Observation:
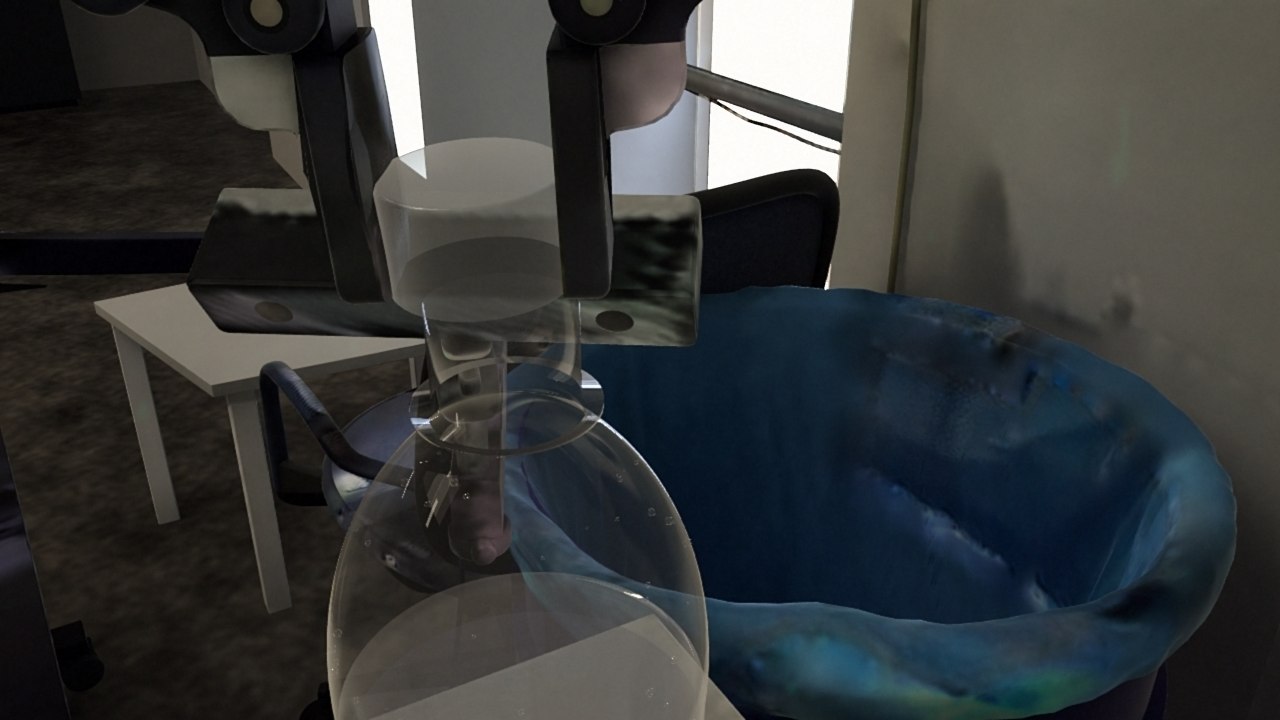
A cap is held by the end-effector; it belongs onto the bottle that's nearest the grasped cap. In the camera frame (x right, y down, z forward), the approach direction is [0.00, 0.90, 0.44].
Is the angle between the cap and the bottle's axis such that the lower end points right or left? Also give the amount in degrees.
right, 3 degrees
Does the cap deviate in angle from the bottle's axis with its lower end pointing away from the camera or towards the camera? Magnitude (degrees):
away, 5 degrees
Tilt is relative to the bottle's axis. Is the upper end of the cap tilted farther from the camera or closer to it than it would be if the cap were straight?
closer
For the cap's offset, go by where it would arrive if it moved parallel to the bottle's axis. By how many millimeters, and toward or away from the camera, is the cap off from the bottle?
3 mm toward the camera.
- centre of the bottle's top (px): [507, 396]
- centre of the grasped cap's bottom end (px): [484, 276]
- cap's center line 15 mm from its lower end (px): [472, 187]
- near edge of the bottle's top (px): [510, 445]
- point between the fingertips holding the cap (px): [482, 274]
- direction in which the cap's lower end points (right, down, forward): [0.04, 0.85, 0.52]
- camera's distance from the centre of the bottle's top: 18.1 cm
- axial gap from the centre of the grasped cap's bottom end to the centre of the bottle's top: 23 mm
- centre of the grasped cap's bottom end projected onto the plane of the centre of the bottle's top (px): [493, 405]
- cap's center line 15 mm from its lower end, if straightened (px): [478, 184]
